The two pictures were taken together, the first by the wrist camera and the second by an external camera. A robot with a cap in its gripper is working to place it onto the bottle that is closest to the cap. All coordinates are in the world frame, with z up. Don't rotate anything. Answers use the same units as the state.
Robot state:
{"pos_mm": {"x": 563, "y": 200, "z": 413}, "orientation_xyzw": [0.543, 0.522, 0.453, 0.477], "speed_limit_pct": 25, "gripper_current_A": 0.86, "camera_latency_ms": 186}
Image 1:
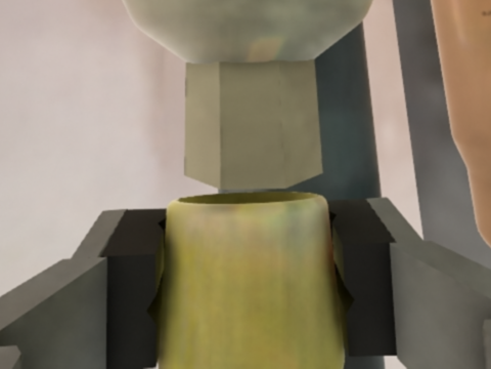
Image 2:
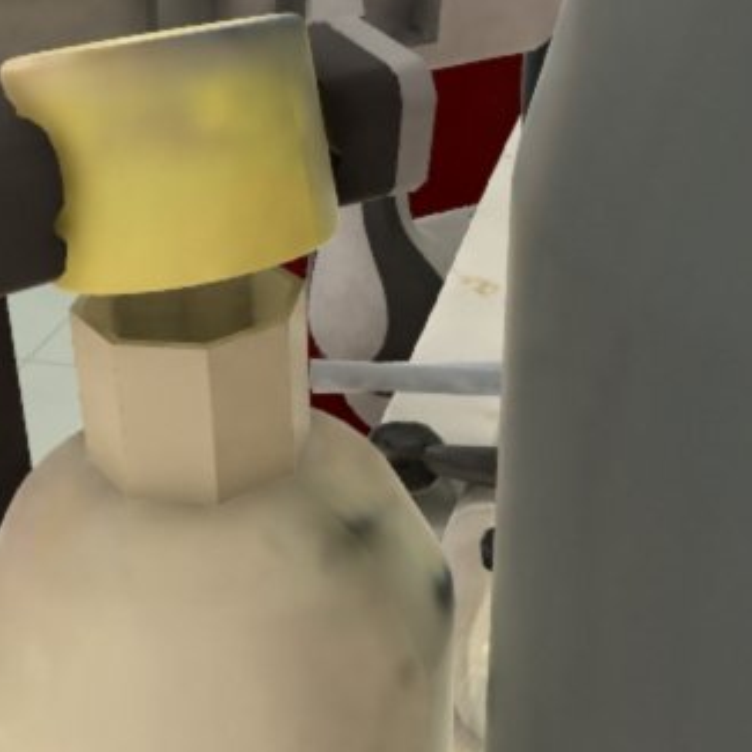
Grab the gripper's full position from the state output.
{"x": 563, "y": 200, "z": 413}

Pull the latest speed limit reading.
25%
